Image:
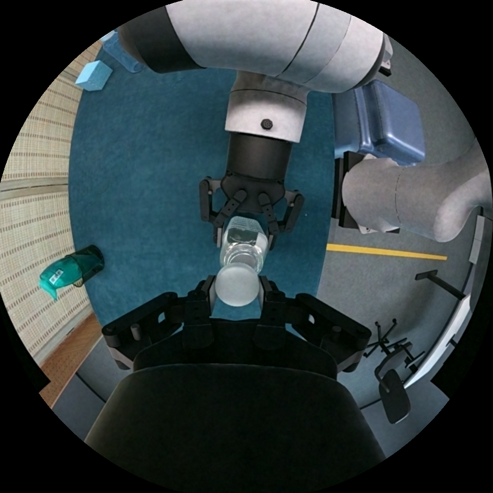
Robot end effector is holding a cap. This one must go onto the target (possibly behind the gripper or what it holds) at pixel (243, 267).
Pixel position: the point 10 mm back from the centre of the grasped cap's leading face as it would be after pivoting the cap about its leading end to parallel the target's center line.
[237, 288]

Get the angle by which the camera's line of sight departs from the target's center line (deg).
24

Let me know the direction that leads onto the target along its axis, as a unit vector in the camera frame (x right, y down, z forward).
[-0.03, -0.30, 0.95]

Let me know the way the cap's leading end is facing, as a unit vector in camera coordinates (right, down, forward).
[-0.03, -0.22, 0.98]

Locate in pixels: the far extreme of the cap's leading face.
[237, 300]

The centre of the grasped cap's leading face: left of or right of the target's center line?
Left

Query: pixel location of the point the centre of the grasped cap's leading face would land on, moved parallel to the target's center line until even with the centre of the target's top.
[237, 269]

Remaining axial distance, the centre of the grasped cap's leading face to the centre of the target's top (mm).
Unclear at this size: about 23 to 43 mm. A closer look would settle it.

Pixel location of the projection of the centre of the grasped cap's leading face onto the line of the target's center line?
[244, 280]

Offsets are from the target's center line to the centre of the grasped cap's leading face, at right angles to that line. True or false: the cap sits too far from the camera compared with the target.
True

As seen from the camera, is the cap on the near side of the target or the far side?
far

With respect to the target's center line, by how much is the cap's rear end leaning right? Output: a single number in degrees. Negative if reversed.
0

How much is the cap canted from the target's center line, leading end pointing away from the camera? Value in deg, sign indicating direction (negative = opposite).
+5

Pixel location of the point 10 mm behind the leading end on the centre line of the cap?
[237, 287]
